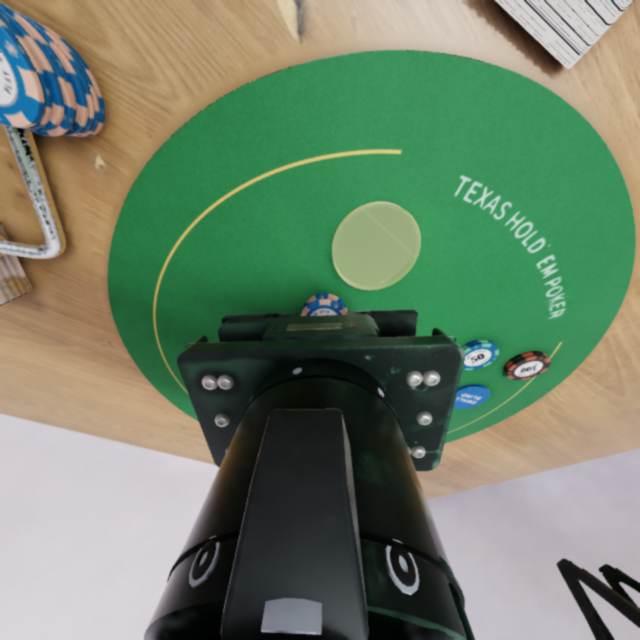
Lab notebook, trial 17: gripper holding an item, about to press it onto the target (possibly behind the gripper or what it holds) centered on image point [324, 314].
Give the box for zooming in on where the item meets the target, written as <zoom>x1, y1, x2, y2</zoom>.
<zoom>270, 270, 370, 370</zoom>
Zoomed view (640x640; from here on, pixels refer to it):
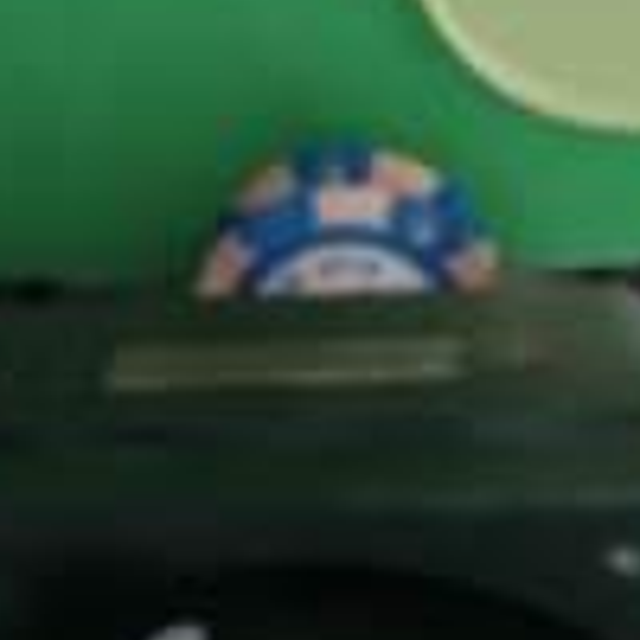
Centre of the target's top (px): x=349, y=283
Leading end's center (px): x=347, y=323
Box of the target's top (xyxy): [207, 159, 492, 392]
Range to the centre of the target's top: 18.8 cm
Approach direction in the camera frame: [0.01, -0.61, 0.79]
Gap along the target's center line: 13.2 mm
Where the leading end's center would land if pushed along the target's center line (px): x=347, y=264

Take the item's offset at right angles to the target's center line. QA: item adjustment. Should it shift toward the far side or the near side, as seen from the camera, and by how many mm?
Far side, 3.2 mm

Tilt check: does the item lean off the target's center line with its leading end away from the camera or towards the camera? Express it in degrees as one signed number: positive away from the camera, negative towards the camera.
7

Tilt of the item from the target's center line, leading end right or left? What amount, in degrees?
Right, 1°
